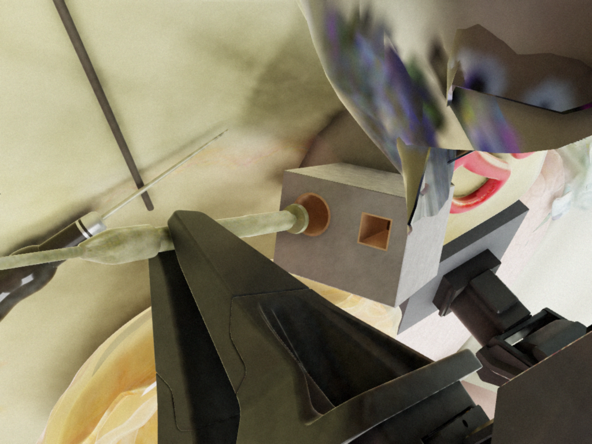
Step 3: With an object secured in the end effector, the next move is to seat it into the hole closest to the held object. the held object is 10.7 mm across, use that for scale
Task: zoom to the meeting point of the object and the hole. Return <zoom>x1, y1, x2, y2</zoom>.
<zoom>210, 140, 360, 290</zoom>
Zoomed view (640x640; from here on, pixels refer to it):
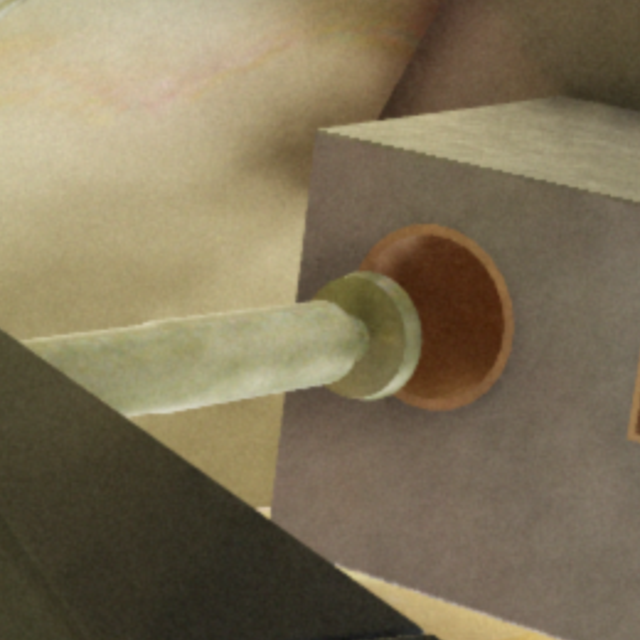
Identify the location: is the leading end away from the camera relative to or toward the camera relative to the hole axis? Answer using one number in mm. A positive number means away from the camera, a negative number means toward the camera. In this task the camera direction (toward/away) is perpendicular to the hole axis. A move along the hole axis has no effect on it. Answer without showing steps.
2.2
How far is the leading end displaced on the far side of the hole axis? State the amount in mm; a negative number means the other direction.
2.2
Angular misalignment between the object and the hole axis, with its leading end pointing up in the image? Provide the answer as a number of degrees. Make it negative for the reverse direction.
-4
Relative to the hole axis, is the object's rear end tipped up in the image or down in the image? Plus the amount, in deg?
Up, 4 deg
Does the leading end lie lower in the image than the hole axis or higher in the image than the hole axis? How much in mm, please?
Lower, 0.1 mm
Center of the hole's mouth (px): (430, 317)
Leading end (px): (378, 333)
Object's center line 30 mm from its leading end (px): (161, 366)
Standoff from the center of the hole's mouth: 5.3 mm
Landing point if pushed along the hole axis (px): (409, 324)
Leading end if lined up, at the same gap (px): (398, 326)
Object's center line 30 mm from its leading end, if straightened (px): (166, 394)
